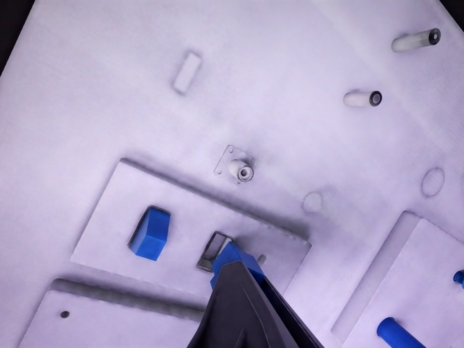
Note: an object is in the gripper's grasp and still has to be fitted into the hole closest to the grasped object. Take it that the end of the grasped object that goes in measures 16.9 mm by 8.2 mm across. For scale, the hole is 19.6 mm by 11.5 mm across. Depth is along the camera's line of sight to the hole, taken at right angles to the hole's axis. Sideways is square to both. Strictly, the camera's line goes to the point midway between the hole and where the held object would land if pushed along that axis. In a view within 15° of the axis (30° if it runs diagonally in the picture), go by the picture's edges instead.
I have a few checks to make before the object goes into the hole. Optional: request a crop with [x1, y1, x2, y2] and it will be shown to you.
[170, 200, 270, 300]
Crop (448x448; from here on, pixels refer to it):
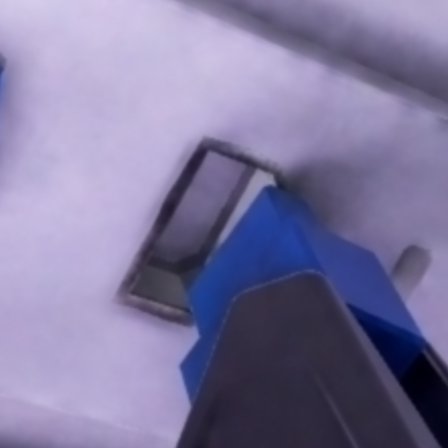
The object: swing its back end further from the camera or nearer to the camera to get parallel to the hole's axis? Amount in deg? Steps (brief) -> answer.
If it were straight, the object would be seen about 36° from end-on
It's seen about 38° from end-on
Its back end leans 38 - 36 = 2° further from the camera, so its leading end points nearer to the camera
So: nearer, 2°
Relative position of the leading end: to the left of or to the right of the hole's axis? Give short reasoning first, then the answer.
Leading end at (252, 252), hole at (210, 237)
Gap along the axis ≈ 3.1 mm
Pushed straight in, it lands at (245, 238)
Its miss has a component of 29.9 px to the right
Scale that way ≈ 8.64 px/mm
Offset = 29.9 / 8.64 = 3.5 mm
So: right
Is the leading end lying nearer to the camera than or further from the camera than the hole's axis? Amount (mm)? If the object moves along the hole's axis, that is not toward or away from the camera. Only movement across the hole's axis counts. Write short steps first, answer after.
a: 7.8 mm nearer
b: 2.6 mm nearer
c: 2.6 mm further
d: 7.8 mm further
Leading end at (252, 252), hole at (210, 237)
Gap along the axis ≈ 3.1 mm
Pushed straight in, it lands at (245, 238)
Its miss has a component of 18.4 px further from the camera
Scale that way ≈ 7.16 px/mm
Offset = 18.4 / 7.16 = 2.6 mm
So: c
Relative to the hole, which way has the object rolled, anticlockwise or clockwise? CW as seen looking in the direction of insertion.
clockwise
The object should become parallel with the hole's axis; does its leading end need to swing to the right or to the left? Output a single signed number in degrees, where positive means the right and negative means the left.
-3
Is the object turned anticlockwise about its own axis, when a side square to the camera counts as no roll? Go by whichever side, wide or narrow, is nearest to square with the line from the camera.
yes
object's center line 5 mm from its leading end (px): (263, 278)
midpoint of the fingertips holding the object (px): (328, 313)
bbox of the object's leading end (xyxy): [188, 184, 309, 312]
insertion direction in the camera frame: [-0.31, -0.25, 0.92]
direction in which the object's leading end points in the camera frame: [-0.27, -0.30, 0.92]
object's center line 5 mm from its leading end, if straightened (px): (265, 276)
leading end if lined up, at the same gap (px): (217, 251)
